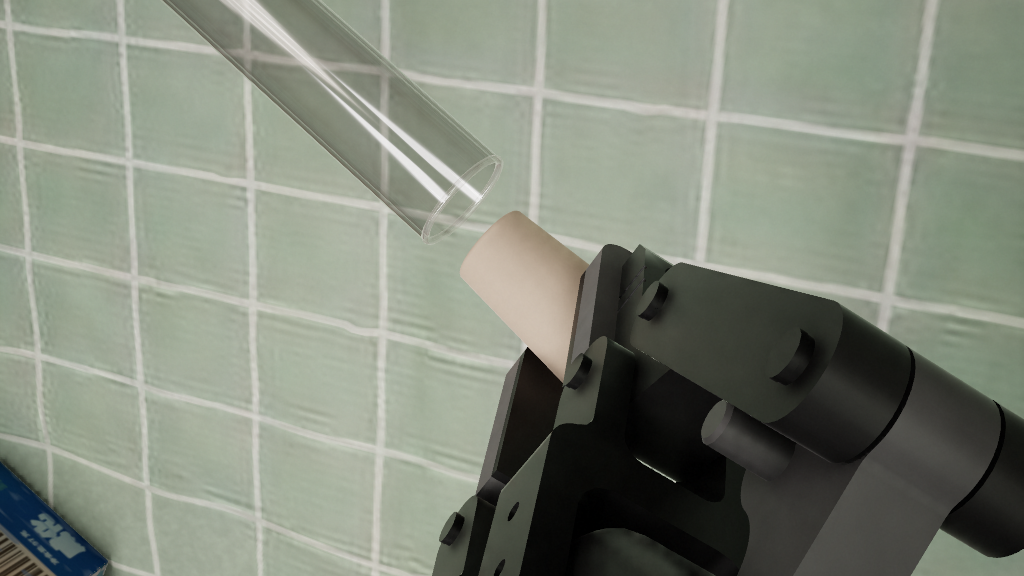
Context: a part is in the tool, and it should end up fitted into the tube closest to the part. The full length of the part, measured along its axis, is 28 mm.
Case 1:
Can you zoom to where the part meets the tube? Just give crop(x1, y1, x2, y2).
crop(410, 110, 660, 360)
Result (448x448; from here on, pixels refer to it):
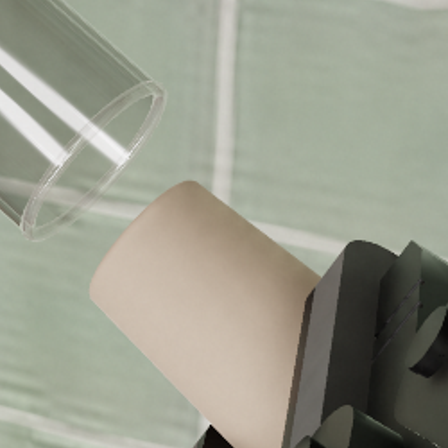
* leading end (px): x=140, y=237
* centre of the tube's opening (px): x=99, y=166
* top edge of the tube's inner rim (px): x=159, y=99
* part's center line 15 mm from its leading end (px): x=253, y=338
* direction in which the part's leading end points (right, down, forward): [-0.73, -0.66, 0.19]
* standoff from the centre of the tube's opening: 7 mm
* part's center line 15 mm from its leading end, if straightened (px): x=253, y=339

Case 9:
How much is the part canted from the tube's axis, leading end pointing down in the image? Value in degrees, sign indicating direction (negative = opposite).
0.2

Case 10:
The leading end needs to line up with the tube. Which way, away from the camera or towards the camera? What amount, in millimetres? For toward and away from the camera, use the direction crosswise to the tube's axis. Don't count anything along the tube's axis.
towards, 4 mm

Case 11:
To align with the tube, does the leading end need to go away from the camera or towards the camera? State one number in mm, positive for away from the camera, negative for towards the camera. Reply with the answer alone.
-4

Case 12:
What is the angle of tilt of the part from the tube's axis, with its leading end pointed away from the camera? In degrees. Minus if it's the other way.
0.8
